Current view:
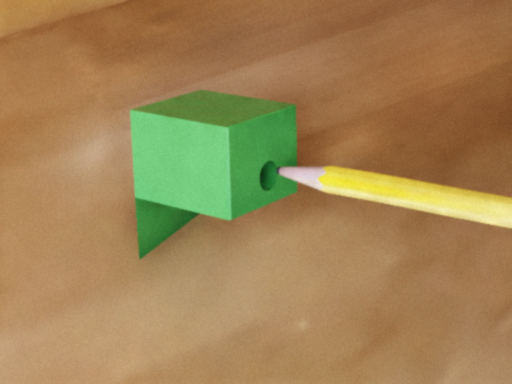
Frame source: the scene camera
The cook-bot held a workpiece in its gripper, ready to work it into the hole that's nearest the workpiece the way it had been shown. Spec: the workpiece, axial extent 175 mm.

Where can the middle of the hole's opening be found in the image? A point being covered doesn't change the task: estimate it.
(268, 175)
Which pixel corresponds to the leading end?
(276, 170)
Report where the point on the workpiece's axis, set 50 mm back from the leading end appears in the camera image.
(439, 201)
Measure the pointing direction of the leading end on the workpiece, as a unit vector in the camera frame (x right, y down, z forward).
[-0.83, -0.17, 0.54]
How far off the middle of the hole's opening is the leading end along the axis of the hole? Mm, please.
2.7 mm
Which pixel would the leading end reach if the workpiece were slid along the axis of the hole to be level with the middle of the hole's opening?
(269, 168)
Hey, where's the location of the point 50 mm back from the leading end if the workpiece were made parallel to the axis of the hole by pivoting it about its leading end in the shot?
(433, 202)
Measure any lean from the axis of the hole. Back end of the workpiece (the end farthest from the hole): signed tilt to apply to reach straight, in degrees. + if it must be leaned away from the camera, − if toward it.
-4°
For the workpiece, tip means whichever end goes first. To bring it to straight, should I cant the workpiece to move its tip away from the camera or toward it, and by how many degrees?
Tip away from the camera, 4°
